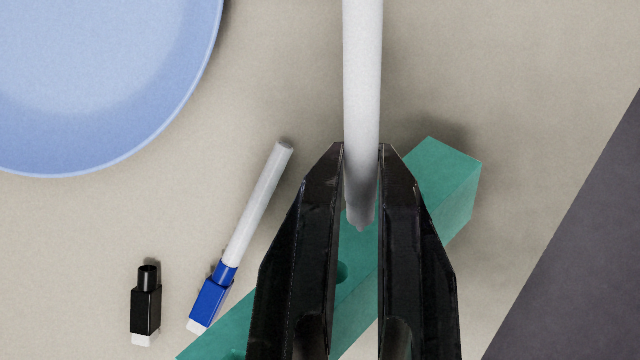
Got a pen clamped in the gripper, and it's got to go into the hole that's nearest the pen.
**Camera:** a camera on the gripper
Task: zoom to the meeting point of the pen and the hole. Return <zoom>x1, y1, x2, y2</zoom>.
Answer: <zoom>280, 150, 450, 320</zoom>
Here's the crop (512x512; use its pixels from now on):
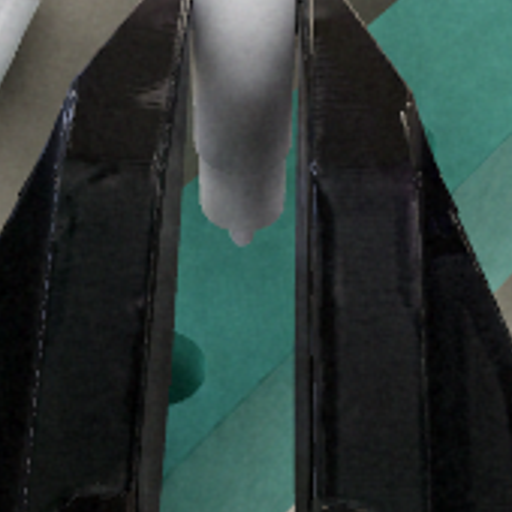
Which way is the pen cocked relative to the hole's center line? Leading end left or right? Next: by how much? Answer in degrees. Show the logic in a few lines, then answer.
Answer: Leading end at [242, 242]
20 mm back along its center line: [243, 90]
If it were straight, that would be at [242, 98]
The difference has a component of 1.5 px right
At about 11.24 px/mm, that's 1.5 / 11.24 = 0.1 mm
Its tail end leans asin(0.1 / 20) = 0° that way
So: 0°
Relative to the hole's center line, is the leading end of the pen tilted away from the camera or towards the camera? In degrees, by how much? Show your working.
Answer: If it were straight, the pen would be seen about 40° from end-on
It's seen about 43° from end-on
Its tail end leans 43 - 40 = 3° away from the camera, so its leading end points towards the camera
So: 3° towards
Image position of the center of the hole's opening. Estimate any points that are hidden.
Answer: [160, 367]
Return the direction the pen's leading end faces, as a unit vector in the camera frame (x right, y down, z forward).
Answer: [0.04, 0.74, 0.67]
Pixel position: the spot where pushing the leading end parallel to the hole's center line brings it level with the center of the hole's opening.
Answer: [241, 366]
